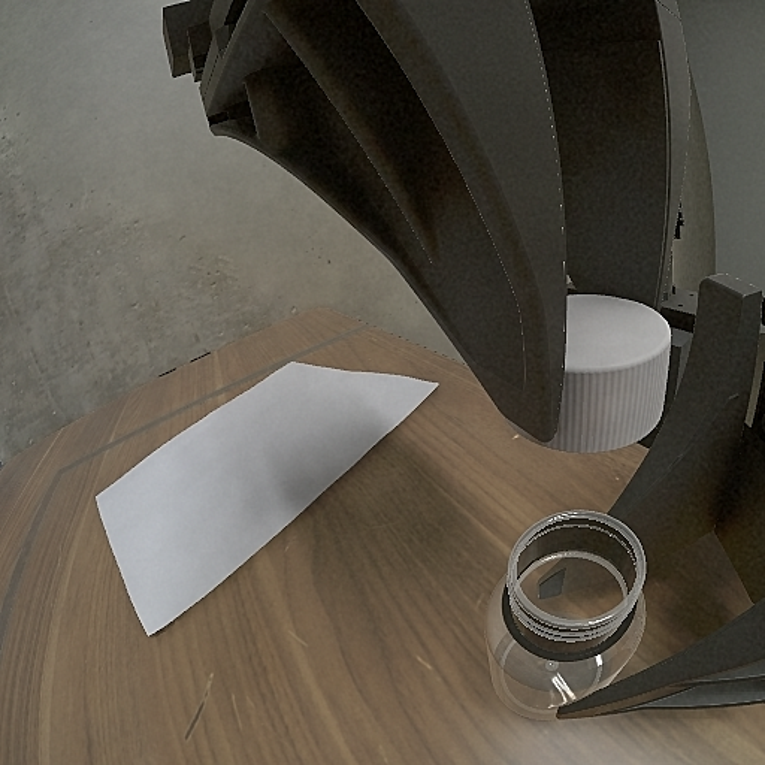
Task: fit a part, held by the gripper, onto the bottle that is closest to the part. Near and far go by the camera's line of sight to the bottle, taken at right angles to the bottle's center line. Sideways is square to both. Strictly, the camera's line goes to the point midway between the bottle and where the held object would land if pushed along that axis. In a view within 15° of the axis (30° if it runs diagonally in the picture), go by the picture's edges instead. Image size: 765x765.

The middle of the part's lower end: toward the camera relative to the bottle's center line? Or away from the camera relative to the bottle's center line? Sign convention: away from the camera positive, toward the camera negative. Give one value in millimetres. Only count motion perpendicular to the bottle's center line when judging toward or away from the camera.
22.2
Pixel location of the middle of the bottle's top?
[578, 562]
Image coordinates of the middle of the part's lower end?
[585, 399]
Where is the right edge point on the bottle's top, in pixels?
[647, 568]
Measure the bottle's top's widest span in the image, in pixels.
139 px
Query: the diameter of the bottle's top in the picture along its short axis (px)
117 px
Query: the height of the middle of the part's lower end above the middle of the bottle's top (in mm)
29.1 mm
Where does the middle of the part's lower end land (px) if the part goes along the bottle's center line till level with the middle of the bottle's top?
[579, 491]
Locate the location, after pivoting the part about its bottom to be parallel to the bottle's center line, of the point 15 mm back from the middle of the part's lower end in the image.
[585, 336]
